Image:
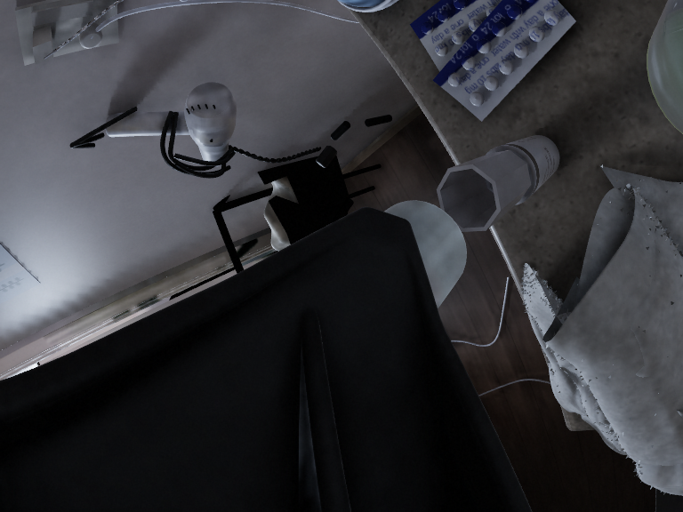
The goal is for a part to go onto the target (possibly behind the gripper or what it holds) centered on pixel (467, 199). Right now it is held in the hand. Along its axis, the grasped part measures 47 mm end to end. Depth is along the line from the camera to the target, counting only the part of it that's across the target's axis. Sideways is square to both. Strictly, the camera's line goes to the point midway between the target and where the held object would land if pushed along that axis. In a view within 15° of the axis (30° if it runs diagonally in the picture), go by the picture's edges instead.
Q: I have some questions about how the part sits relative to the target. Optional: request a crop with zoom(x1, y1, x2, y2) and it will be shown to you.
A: zoom(370, 140, 570, 340)
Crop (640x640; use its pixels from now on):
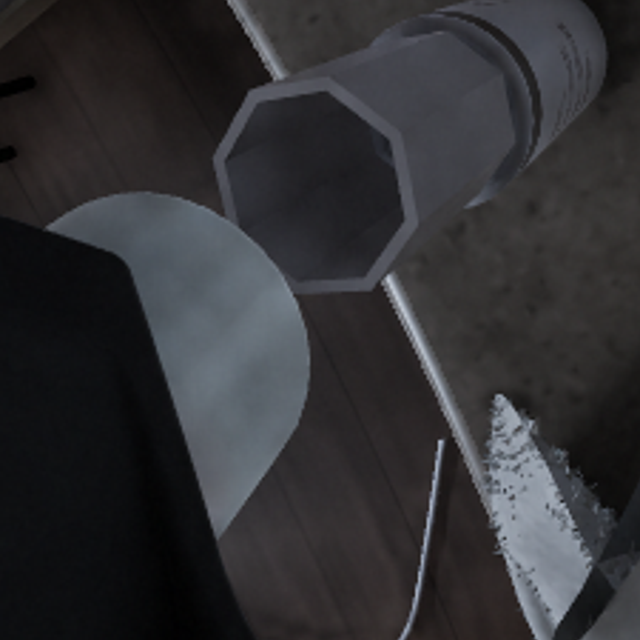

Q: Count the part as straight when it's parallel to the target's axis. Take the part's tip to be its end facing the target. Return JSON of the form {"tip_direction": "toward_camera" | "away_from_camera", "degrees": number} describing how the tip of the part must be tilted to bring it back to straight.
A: {"tip_direction": "toward_camera", "degrees": 3}

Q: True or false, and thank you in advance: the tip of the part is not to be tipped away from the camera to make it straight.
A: True

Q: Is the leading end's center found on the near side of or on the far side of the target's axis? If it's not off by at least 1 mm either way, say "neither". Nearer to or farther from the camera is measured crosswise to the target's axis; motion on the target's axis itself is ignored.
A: Far side

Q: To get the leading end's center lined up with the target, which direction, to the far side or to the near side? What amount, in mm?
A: Near side, 9.2 mm

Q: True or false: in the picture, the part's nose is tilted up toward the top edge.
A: True

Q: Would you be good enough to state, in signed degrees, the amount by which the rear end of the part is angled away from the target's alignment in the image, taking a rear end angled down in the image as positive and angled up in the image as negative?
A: +7°

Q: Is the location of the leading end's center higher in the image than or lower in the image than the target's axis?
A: Lower
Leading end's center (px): (169, 334)
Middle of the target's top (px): (311, 189)
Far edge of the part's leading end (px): (72, 393)
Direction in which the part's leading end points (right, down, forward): [0.61, -0.44, 0.66]
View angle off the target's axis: 28°

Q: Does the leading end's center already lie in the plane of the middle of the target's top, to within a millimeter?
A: No
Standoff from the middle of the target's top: 22.6 mm
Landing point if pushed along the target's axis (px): (274, 264)
